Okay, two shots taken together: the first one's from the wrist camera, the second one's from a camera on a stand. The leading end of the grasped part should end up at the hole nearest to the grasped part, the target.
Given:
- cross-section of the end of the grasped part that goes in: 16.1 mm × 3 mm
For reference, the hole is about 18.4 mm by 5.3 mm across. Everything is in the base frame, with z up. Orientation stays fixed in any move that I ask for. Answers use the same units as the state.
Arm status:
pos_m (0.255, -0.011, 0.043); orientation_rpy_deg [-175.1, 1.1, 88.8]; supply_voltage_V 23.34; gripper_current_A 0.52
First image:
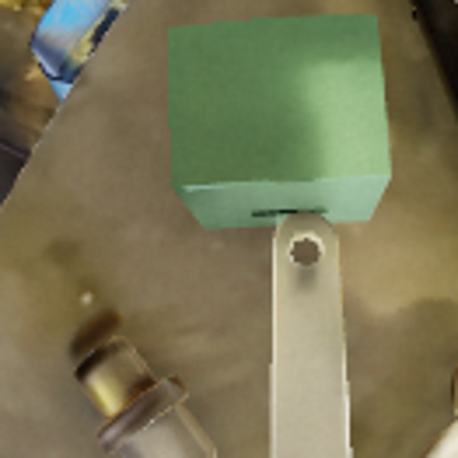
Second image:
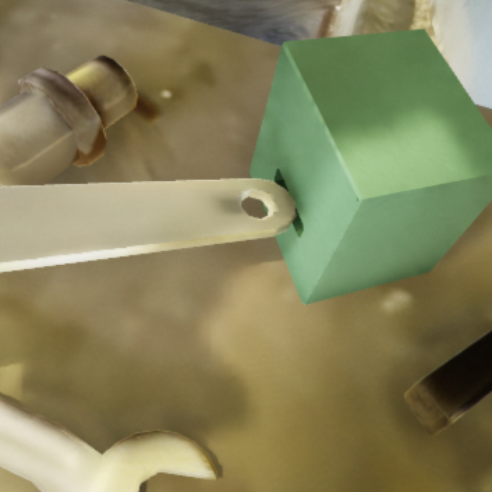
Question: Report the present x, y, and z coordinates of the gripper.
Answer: (0.255, -0.011, 0.043)
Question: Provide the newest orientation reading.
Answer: [-175.1, 1.1, 88.8]
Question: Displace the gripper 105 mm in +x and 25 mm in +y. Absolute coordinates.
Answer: (0.360, 0.014, 0.043)
